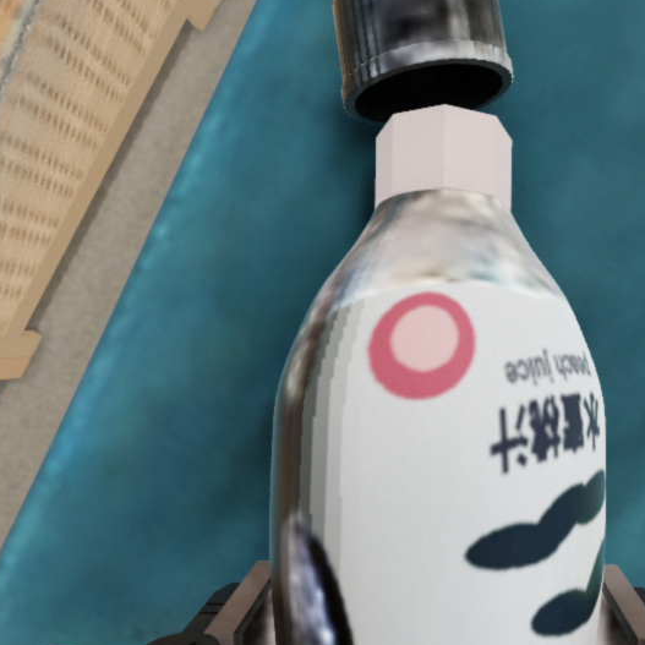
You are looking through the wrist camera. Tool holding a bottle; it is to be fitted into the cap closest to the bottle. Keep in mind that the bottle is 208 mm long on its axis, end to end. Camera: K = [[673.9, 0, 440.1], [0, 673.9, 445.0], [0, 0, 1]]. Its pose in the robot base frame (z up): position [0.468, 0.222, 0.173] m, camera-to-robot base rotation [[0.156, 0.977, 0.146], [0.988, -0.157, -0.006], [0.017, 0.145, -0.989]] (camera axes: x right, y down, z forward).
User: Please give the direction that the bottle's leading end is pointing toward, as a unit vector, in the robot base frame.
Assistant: [-0.98, 0.17, -0.14]

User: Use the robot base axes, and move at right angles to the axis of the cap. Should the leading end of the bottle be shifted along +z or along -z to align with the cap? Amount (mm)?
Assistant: +z, 7 mm

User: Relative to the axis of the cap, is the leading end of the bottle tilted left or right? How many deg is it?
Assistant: right, 9.3 degrees

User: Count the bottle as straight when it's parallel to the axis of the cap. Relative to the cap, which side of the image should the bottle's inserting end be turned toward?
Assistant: Left

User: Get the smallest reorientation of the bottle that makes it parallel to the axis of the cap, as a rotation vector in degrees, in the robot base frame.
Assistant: [0, 8, 10]

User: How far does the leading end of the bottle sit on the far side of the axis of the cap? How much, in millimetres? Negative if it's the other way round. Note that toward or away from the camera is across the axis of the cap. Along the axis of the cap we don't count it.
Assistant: 7

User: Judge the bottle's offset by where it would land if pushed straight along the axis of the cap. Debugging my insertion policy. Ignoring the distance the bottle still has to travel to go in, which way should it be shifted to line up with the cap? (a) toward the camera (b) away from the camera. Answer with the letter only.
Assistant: a

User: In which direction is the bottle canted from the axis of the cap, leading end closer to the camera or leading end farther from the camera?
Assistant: farther

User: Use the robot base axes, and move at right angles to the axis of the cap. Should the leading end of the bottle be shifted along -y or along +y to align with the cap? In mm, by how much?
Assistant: -y, 2 mm

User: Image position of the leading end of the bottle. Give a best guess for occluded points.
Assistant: [444, 138]

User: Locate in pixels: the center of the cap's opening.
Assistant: [428, 96]

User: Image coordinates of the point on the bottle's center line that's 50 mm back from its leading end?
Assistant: [440, 379]

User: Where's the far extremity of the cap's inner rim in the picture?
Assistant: [432, 120]

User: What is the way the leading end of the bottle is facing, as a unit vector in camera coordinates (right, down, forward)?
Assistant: [0.01, -1.00, 0.00]

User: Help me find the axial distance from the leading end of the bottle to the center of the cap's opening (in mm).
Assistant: 6 mm

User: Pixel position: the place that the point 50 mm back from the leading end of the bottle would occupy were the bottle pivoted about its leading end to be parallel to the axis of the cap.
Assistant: [479, 377]

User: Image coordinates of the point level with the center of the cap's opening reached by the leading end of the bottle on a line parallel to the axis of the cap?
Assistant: [439, 107]
